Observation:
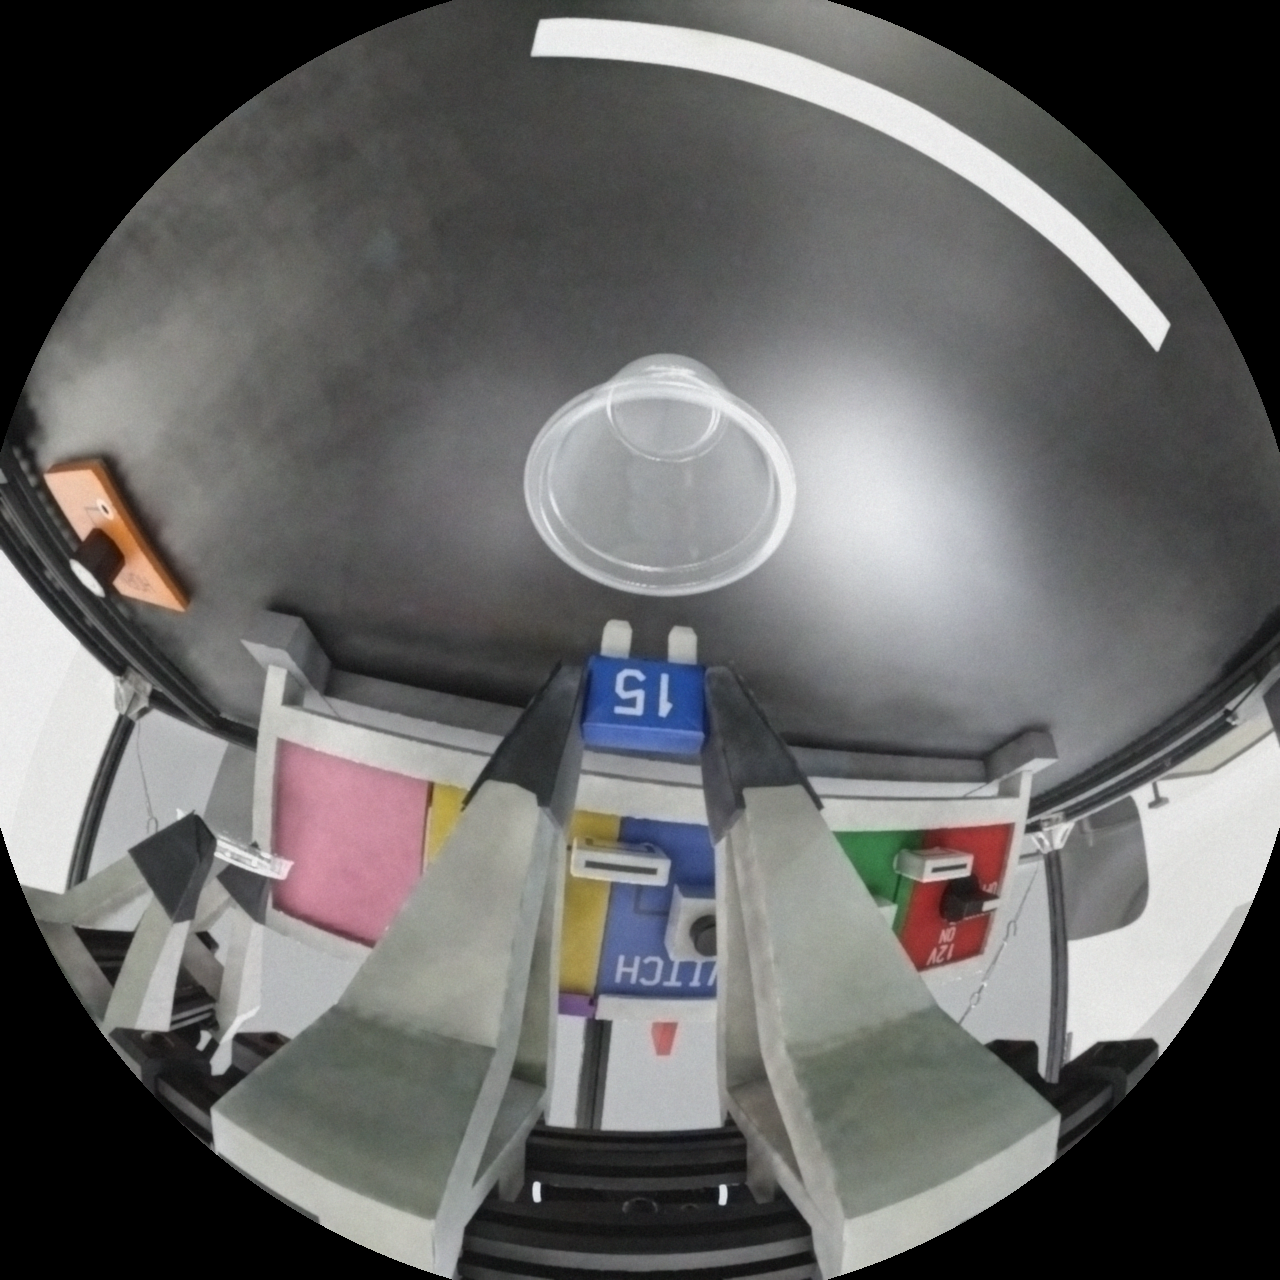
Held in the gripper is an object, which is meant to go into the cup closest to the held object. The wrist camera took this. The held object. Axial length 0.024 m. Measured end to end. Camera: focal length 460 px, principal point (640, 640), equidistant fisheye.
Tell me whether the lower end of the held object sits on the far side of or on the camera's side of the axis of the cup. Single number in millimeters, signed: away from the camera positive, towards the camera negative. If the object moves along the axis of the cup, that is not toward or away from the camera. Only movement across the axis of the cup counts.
23

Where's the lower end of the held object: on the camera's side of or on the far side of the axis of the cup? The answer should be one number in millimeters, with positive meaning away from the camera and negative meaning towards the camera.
23

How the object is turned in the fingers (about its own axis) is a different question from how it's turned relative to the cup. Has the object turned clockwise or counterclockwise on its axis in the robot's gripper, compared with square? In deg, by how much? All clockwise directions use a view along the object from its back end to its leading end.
clockwise, 3 degrees

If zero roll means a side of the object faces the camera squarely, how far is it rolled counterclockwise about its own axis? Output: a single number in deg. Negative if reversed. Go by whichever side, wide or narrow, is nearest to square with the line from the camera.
-2
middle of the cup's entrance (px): (658, 507)
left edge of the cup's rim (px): (542, 500)
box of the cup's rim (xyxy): [541, 399, 777, 586]
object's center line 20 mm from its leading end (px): (643, 720)
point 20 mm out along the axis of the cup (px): (649, 604)
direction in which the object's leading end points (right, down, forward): [0.08, -0.81, 0.58]
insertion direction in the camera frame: [0.08, -0.81, 0.58]
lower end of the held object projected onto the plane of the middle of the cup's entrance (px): (653, 602)
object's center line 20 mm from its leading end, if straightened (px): (642, 720)
